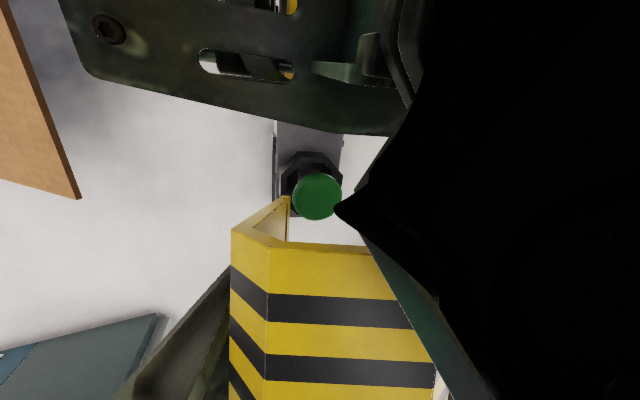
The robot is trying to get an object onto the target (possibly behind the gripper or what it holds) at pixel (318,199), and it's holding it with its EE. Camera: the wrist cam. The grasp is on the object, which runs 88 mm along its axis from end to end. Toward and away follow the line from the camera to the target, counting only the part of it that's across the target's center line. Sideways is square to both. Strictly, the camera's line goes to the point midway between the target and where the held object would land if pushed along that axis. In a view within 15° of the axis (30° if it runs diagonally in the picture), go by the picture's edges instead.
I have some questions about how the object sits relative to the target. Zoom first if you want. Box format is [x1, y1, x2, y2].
[240, 30, 610, 400]
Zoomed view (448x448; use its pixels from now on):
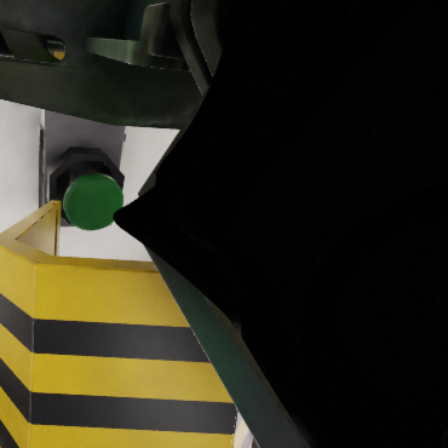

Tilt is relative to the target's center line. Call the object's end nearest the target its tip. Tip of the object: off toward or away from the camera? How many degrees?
Away, 23°

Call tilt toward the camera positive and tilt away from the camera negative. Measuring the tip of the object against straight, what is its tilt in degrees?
-23°

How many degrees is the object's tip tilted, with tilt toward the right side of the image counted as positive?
4°

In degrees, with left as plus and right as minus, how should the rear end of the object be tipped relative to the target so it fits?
-4°

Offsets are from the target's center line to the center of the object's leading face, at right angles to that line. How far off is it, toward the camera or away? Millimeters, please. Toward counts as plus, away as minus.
-17.6 mm

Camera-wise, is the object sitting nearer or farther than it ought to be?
farther
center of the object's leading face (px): (108, 254)
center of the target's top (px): (95, 205)
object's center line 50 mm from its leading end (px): (116, 303)
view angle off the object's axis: 18 deg
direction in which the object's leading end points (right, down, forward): [0.00, -0.13, 0.99]
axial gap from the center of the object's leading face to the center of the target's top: 18.1 mm
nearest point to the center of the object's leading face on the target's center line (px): (104, 222)
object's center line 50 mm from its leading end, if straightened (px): (150, 343)
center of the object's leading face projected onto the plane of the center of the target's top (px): (99, 235)
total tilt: 23 deg
